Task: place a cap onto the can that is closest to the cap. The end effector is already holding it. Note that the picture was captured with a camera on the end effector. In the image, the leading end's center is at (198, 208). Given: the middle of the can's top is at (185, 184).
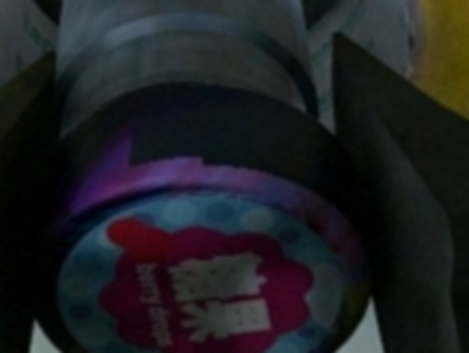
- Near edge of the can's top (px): (182, 80)
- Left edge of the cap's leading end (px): (35, 211)
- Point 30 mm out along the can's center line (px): (188, 336)
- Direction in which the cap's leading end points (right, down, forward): [-0.01, -0.58, 0.82]
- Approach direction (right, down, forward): [-0.02, -0.54, 0.84]
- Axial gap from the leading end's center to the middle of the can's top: 5 mm
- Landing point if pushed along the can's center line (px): (197, 183)
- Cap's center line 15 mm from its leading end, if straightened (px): (201, 282)
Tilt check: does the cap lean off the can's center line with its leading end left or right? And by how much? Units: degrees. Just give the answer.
Right, 0.6°
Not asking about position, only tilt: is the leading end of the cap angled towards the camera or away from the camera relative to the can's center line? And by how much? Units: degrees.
Towards, 2.2°
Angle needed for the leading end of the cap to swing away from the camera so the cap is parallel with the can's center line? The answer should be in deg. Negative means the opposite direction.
2.2
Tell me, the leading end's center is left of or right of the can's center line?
Right
